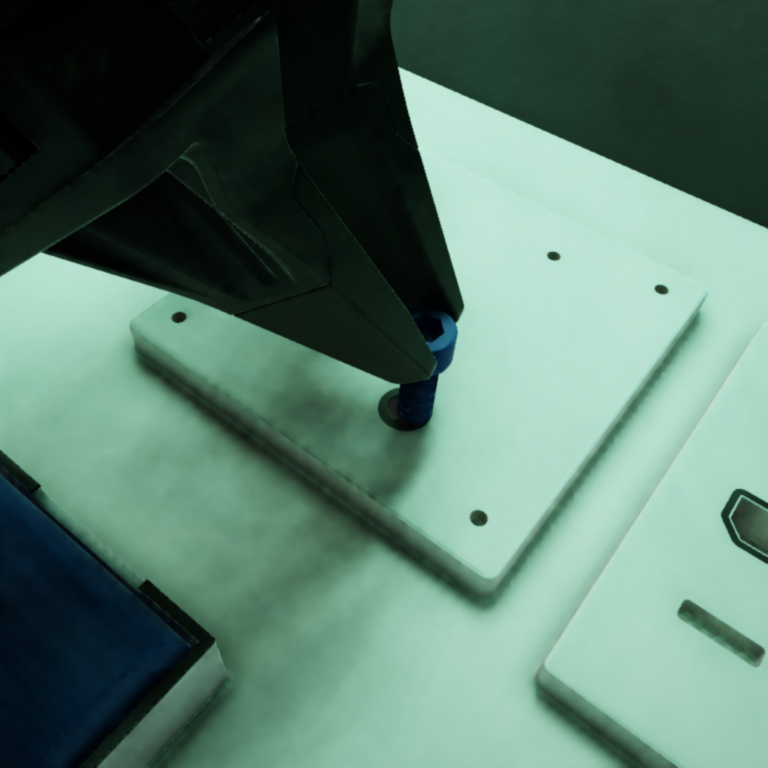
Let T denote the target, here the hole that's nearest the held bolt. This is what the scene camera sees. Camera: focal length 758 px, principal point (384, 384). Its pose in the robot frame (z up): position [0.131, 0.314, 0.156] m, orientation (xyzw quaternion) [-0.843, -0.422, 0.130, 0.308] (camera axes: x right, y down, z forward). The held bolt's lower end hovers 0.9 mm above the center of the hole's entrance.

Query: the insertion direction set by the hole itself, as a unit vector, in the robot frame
[0.00, 0.00, -1.00]
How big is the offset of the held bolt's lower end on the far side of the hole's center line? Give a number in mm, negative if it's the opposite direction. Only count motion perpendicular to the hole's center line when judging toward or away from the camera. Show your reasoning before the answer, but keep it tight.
Lower end at (414, 411), hole at (405, 408)
Gap along the axis ≈ 0.9 mm
Pushed straight in, it lands at (414, 413)
Its miss has a component of 4.0 px closer to the camera
Scale that way ≈ 3.44 px/mm
Offset = 4.0 / 3.44 = 1.2 mm
=> -1.2
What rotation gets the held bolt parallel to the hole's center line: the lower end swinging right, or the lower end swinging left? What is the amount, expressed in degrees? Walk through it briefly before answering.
Lower end at (414, 411)
20 mm back along its center line: (422, 354)
If it were straight, that would be at (421, 354)
The difference has a component of 1.4 px right
At about 4.77 px/mm, that's 1.4 / 4.77 = 0.3 mm
Its upper end leans asin(0.3 / 20) = 1° that way, so its lower end points left
=> Right, 1 degree
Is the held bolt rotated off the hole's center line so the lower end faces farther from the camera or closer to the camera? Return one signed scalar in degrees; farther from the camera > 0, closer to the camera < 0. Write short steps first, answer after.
If it were straight, the held bolt would be seen about 37° from end-on
It's seen about 37° from end-on
Its upper end leans 37 - 37 = 0°
=> 0
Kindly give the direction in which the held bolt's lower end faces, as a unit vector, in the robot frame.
[-0.02, 0.00, -1.00]
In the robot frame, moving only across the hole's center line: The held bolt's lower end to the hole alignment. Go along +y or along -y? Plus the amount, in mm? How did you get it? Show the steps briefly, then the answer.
Move right ≈ -2.2 mm, along [0.69, 0.72, 0.00]
Move farther from the camera ≈ 1.2 mm, along [-0.72, 0.69, 0.00]
y: -2.2 × 0.72 + 1.2 × 0.69 = -0.8 mm
=> -y, 0.8 mm
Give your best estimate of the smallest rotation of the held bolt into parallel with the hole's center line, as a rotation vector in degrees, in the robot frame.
[0, -1, 0]
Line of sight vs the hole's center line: 37 degrees
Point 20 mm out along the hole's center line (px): (411, 351)
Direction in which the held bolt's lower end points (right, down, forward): [-0.05, 0.62, 0.78]
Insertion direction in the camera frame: [-0.04, 0.63, 0.78]
